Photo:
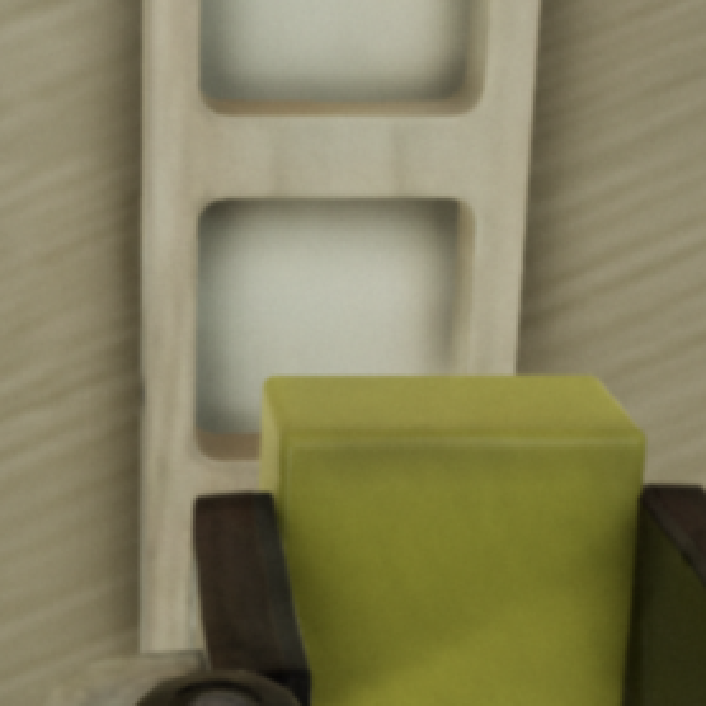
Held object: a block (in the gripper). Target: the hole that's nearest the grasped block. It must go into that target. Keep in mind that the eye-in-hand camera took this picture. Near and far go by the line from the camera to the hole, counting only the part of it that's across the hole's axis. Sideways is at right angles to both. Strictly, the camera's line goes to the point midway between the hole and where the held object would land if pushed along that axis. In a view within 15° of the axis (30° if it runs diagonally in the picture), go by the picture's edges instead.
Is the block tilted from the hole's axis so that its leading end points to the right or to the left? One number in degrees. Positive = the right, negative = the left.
0
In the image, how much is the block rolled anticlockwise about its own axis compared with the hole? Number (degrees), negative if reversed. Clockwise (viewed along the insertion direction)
0
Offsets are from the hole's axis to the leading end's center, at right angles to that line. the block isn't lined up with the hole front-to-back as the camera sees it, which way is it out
forward, toward the camera
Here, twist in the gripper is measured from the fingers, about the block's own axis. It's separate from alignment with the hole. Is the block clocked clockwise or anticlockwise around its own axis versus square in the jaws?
clockwise
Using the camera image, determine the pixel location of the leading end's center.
(421, 526)
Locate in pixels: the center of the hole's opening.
(333, 332)
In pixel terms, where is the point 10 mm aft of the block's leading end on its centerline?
(442, 569)
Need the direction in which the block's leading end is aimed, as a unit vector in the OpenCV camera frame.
[-0.07, -0.28, 0.96]
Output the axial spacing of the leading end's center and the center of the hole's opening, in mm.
91.6
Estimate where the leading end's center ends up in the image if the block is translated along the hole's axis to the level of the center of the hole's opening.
(297, 268)
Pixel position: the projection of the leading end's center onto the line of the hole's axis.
(472, 615)
